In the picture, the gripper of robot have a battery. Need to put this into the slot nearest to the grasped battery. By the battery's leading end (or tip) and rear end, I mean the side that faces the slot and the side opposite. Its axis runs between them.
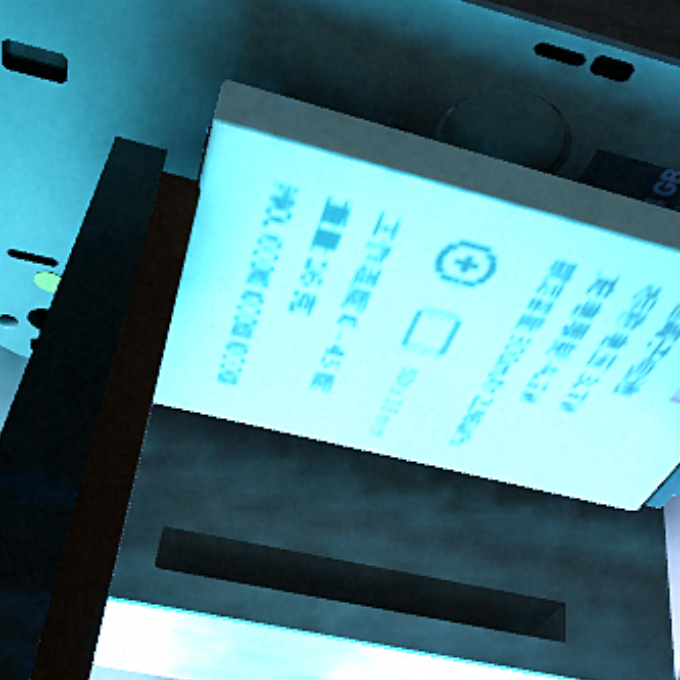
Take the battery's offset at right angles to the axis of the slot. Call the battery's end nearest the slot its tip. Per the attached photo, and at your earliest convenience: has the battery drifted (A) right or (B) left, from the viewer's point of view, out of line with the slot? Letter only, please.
B
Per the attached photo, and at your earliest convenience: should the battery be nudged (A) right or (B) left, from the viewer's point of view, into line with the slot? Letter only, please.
A
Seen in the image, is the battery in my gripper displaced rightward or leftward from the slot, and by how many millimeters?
Leftward, 4.6 mm
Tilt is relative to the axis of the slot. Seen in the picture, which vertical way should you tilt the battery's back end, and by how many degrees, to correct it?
Down, 5.8°
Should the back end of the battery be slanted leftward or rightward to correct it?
It should be slanted leftward.
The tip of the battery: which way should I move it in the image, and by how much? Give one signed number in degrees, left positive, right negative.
-1.8°
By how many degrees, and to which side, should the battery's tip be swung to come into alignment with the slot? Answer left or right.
1.8 degrees, right
